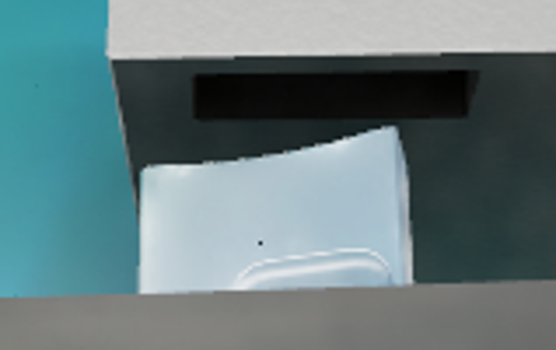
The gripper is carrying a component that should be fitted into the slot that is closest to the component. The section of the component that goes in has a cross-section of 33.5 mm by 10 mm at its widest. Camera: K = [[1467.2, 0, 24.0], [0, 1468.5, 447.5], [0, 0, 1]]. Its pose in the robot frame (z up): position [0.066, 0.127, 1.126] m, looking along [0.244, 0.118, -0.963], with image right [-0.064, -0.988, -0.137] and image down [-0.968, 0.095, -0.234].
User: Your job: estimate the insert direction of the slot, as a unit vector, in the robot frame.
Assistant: [0.99, -0.12, 0.00]

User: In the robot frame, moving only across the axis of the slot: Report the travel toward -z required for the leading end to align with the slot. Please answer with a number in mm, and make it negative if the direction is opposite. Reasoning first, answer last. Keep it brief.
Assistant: Move to the right ≈ 7.6 mm, along [-0.12, -0.99, 0.04]
Move further from the camera ≈ 2.7 mm, along [0.00, -0.04, -1.00]
z: 7.6 × 0.04 + 2.7 × -1.0 = -2.4 mm
Answer: 2.4

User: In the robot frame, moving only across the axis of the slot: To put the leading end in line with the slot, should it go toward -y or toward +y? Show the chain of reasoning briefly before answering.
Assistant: Move to the right ≈ 7.6 mm, along [-0.12, -0.99, 0.04]
Move further from the camera ≈ 2.7 mm, along [0.00, -0.04, -1.00]
y: 7.6 × -0.99 + 2.7 × -0.04 = -7.6 mm
Answer: -y

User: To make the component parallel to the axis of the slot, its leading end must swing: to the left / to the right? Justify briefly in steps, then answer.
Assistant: Leading end at (272, 165)
10 mm back along its center line: (273, 232)
If it were straight, that would be at (270, 236)
The difference has a component of 3.2 px to the right
At about 7.78 px/mm, that's 3.2 / 7.78 = 0.4 mm
Its rear end leans asin(0.4 / 10) = 2° that way, so its leading end points to the left
Answer: Right

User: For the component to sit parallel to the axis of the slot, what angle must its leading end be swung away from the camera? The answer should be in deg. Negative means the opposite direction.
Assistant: -8

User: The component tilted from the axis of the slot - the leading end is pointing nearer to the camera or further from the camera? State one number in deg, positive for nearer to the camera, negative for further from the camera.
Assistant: -8

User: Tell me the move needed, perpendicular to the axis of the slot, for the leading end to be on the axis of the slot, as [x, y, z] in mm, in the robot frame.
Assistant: [-1.0, -7.6, -2.4]

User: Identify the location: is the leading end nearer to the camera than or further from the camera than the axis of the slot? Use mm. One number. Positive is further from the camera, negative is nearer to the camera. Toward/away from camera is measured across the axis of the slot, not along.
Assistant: -2.7

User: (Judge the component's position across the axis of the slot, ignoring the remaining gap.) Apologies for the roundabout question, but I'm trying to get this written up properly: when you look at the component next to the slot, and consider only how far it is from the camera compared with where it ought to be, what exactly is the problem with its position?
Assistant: It's too close to the camera

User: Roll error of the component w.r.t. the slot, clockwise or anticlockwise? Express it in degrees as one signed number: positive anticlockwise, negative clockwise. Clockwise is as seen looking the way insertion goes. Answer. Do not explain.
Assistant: 13

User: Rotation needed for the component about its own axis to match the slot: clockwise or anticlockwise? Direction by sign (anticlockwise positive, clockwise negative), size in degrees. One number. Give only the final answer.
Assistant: -13

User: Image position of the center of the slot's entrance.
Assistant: (331, 96)

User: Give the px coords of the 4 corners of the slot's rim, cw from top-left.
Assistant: (190, 74), (482, 69), (466, 118), (194, 120)

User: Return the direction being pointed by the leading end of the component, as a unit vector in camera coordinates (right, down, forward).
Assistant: [0.04, -0.93, 0.36]

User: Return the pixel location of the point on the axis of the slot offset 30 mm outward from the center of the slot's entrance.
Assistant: (328, 308)

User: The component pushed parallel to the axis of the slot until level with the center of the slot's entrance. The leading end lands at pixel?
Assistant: (274, 88)

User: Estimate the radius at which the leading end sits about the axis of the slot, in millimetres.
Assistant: 8.0 mm
